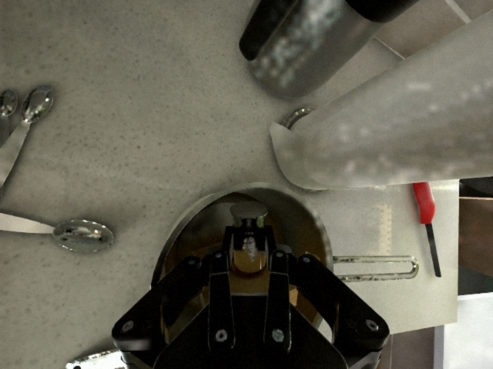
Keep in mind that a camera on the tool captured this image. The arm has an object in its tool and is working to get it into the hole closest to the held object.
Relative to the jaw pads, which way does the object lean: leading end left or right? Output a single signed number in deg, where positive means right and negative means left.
0

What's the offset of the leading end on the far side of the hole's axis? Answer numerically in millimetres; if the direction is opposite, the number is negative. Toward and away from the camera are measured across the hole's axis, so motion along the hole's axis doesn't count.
0.4

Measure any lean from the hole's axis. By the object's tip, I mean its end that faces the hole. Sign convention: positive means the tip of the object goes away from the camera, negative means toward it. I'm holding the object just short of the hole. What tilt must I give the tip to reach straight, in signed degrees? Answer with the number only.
4

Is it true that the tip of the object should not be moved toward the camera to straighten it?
Yes
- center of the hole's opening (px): (247, 263)
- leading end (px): (249, 261)
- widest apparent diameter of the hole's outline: 32 px
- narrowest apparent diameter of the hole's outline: 26 px
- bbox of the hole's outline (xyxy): [232, 252, 264, 277]
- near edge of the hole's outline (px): (248, 277)
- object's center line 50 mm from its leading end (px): (249, 218)
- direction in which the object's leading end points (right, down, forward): [0.02, 0.94, 0.33]
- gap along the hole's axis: 3.5 mm
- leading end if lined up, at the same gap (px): (247, 261)
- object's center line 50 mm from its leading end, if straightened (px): (248, 220)
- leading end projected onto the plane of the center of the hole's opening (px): (249, 263)
